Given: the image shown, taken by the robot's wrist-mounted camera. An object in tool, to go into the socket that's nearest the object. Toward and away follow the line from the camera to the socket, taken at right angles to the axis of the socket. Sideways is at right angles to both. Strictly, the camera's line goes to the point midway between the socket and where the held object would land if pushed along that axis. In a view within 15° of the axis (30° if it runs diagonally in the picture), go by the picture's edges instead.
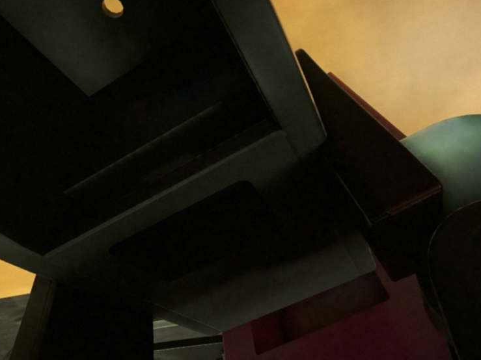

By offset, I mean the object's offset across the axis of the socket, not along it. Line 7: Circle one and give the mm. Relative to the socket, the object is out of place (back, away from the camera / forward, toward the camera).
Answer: Forward, toward the camera, 5.8 mm

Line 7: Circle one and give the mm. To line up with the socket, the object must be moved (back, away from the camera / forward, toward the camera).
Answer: Back, away from the camera, 5.8 mm

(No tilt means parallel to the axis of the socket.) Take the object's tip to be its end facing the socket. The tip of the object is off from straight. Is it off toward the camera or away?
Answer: away

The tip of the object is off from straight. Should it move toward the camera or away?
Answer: toward

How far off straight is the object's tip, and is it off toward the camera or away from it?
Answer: 9°, away from the camera
